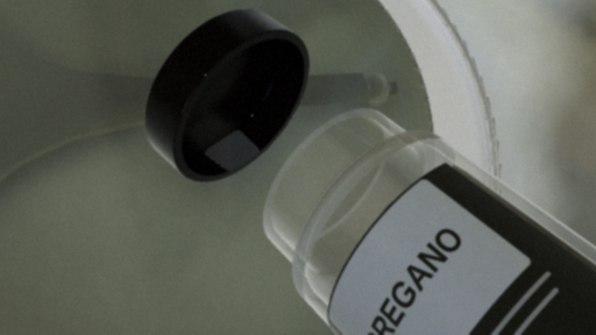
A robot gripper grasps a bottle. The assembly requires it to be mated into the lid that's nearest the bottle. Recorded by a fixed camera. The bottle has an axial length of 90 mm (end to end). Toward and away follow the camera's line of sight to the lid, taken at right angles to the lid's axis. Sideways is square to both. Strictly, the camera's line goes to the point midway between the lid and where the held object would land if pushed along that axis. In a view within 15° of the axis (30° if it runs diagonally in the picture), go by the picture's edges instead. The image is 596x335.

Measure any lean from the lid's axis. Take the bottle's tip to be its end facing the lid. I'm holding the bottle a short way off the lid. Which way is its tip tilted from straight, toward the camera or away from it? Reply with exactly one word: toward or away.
away
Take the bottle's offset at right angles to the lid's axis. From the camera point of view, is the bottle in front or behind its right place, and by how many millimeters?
In front, 3.3 mm
